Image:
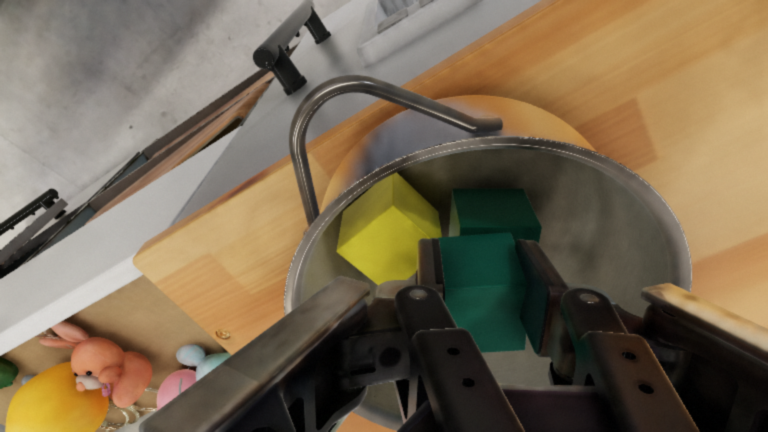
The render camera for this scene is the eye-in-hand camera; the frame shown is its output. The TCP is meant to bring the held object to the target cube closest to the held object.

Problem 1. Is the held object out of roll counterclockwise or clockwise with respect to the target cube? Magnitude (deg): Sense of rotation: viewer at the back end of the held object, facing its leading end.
5° counterclockwise
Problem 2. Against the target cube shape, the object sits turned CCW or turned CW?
CCW
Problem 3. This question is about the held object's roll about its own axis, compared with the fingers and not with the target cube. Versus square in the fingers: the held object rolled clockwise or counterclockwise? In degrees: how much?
7° counterclockwise
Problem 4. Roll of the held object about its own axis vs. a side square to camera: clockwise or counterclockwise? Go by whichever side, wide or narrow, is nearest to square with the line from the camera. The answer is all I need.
Clockwise
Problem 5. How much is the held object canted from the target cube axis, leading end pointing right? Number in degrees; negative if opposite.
0
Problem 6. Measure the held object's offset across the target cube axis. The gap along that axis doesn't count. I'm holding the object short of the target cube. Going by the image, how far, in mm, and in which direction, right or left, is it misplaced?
10.2 mm, left
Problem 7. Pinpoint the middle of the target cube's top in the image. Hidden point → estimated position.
[496, 259]
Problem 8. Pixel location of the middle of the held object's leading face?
[470, 266]
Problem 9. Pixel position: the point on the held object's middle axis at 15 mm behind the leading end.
[475, 293]
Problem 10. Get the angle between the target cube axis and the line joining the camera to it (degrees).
39
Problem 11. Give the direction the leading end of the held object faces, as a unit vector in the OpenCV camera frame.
[0.02, -0.52, 0.85]
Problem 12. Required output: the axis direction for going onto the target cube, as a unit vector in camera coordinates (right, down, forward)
[0.01, -0.53, 0.85]
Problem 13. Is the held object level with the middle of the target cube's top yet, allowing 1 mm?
Yes
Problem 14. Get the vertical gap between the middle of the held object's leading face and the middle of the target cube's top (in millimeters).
0.6
